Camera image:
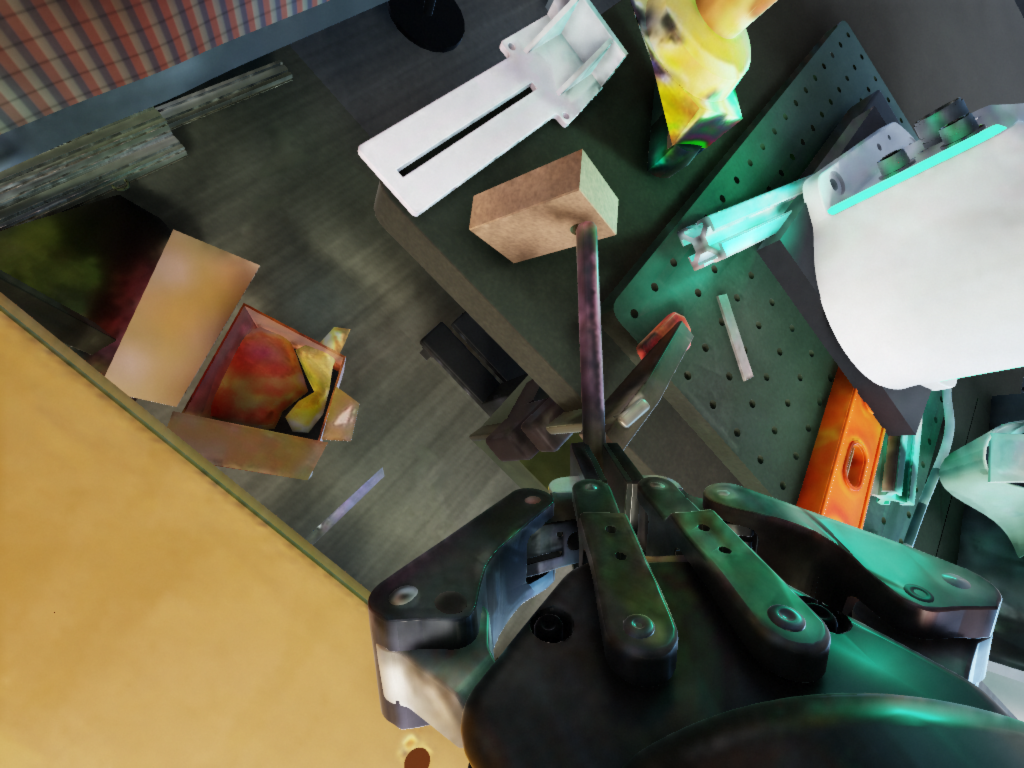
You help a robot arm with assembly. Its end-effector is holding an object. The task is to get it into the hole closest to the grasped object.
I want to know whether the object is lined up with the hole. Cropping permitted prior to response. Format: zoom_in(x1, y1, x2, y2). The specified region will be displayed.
zoom_in(520, 180, 650, 310)
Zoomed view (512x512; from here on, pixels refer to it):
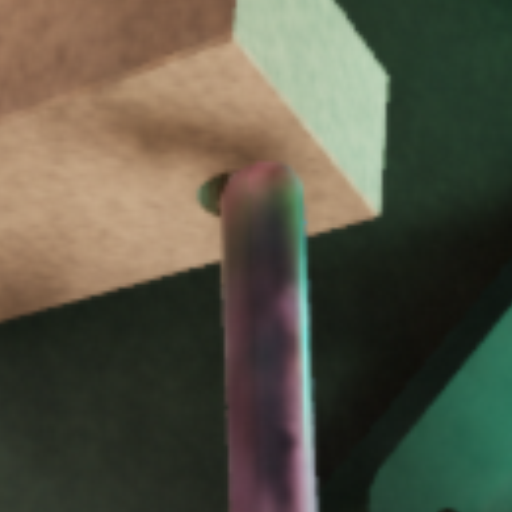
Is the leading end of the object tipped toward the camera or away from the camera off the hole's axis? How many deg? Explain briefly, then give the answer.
Leading end at (261, 176)
30 mm back along its center line: (270, 434)
If it were straight, that would be at (243, 425)
The difference has a component of 10.8 px away from the camera
At about 4.08 px/mm, that's 10.8 / 4.08 = 2.6 mm
Its tail end leans asin(2.6 / 30) = 5° that way, so its leading end points toward the camera
=> toward, 5°
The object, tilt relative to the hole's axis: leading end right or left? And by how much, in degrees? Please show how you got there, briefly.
Leading end at (261, 176)
30 mm back along its center line: (270, 434)
If it were straight, that would be at (243, 425)
The difference has a component of 28.6 px right
At about 9.34 px/mm, that's 28.6 / 9.34 = 3.1 mm
Its tail end leans asin(3.1 / 30) = 6° that way, so its leading end points left
=> left, 6°
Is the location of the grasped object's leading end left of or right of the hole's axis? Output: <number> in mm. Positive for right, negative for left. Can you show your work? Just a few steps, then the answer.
Leading end at (261, 176), hole at (242, 196)
Gap along the axis ≈ 3.3 mm
Pushed straight in, it lands at (263, 150)
Its miss has a component of 17.6 px right
Scale that way ≈ 8.82 px/mm
Offset = 17.6 / 8.82 = 2.0 mm
=> 2.0
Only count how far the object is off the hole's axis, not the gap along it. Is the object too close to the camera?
Yes.
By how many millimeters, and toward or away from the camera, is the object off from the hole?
8.9 mm toward the camera.
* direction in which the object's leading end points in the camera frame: [-0.01, -0.99, 0.13]
